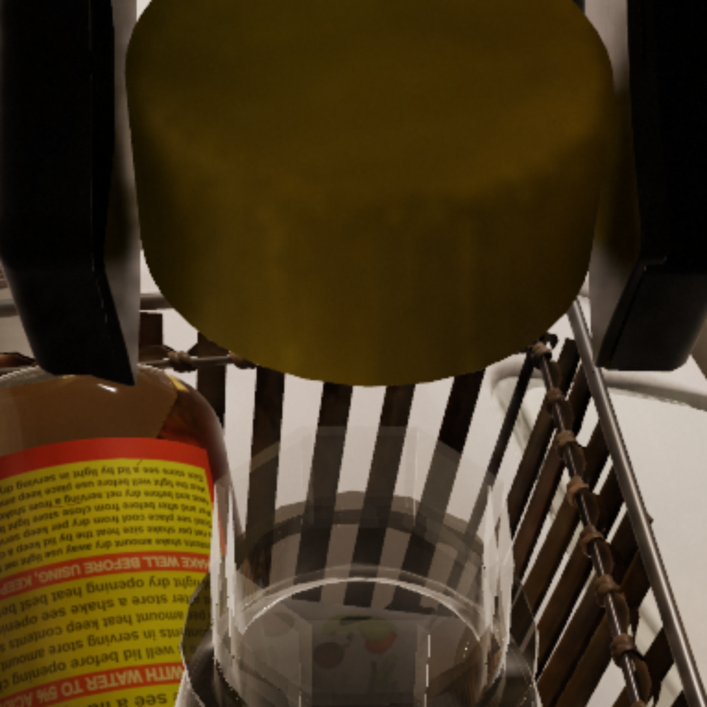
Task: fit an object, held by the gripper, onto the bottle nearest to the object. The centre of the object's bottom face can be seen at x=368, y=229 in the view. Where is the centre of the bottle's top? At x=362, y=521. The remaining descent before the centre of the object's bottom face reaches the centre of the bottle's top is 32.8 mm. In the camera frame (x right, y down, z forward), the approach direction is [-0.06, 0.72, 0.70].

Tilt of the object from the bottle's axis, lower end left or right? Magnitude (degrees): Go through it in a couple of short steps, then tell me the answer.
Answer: Lower end at x=368, y=229
10 mm back along its center line: x=370, y=121
If it were straight, that would be at x=368, y=113
The difference has a component of 1.7 px right
At about 13.84 px/mm, that's 1.7 / 13.84 = 0.1 mm
Its back end leans asin(0.1 / 10) = 1° that way, so its lower end points left
Answer: 1 deg left

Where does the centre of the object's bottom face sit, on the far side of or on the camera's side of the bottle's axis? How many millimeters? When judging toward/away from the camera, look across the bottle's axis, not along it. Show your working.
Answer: Lower end at x=368, y=229, bottle at x=362, y=521
Gap along the axis ≈ 32.8 mm
Pushed straight on, it lands at x=366, y=533
Its miss has a component of 12.0 px towards the camera
Scale that way ≈ 7.67 px/mm
Offset = 12.0 / 7.67 = 1.6 mm
Answer: 1.6 mm to the camera's side

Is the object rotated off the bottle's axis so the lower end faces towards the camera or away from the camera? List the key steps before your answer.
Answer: If it were straight, the object would be seen about 56° from end-on
It's seen about 50° from end-on
Its back end leans 56 - 50 = 6° towards the camera, so its lower end points away from the camera
Answer: away

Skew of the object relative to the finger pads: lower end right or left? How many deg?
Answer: 1 deg left
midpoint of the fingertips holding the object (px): x=372, y=344
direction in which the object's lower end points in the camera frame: [-0.07, 0.64, 0.76]
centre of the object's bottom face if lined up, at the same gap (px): x=363, y=218
